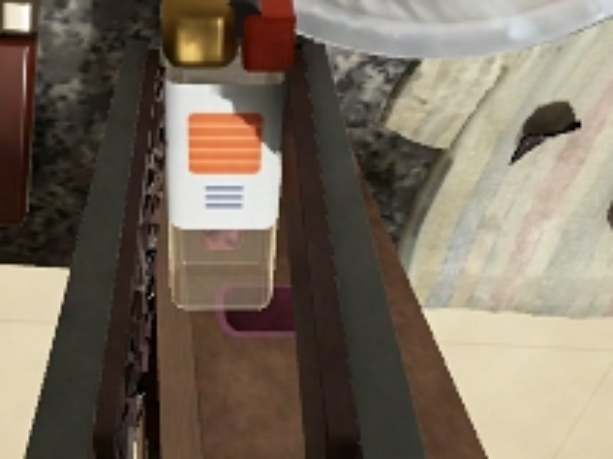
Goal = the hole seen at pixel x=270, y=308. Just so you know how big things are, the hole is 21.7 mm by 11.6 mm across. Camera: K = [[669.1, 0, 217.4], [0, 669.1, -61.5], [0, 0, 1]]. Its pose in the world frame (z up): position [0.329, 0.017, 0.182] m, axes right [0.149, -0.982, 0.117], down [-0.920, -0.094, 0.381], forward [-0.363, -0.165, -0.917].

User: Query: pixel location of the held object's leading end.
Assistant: [221, 291]
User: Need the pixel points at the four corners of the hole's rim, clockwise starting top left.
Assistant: [221, 286], [310, 287], [322, 332], [227, 332]
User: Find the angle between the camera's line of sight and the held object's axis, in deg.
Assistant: 34.3
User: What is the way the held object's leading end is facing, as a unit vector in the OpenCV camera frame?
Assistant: [-0.01, 0.88, 0.47]
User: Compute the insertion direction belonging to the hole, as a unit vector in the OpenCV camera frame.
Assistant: [-0.15, 0.92, 0.36]
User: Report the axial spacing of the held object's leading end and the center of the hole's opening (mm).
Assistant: 15.5
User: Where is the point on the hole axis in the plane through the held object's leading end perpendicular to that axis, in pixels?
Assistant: [283, 258]
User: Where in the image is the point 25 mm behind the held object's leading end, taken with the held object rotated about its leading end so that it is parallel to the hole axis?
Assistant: [240, 195]
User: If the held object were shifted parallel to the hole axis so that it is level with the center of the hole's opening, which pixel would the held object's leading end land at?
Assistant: [210, 344]
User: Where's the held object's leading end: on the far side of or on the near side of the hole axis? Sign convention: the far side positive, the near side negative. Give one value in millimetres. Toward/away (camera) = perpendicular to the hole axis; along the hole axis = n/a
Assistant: -13.3
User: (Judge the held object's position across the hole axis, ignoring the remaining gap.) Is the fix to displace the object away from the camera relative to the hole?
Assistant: Yes
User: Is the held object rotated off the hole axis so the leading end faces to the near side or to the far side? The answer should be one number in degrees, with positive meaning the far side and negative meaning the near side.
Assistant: 8.0
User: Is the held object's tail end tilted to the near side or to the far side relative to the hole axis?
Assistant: near side
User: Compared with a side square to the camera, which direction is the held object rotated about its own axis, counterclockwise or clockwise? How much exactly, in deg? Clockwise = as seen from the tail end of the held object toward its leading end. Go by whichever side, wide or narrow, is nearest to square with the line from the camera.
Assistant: 1.6° counterclockwise
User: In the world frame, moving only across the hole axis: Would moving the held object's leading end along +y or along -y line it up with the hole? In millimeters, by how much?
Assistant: 14.9 mm -y
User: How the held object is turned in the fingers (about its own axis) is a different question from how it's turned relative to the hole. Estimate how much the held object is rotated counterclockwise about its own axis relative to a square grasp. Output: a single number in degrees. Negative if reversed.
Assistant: 0.7
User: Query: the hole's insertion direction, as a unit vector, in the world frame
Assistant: [-1.00, 0.00, 0.00]
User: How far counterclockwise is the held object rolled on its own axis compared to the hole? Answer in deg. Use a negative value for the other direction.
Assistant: -5.8
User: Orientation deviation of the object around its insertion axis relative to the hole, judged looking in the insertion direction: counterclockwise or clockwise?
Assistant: clockwise
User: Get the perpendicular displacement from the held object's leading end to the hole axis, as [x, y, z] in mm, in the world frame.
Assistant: [0.0, -14.9, -8.6]
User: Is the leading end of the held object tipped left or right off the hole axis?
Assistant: right
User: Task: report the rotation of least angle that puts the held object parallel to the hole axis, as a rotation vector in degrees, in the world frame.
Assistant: [0, 5, -9]
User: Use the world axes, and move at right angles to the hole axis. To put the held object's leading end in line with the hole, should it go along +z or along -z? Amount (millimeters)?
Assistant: 8.6 mm -z
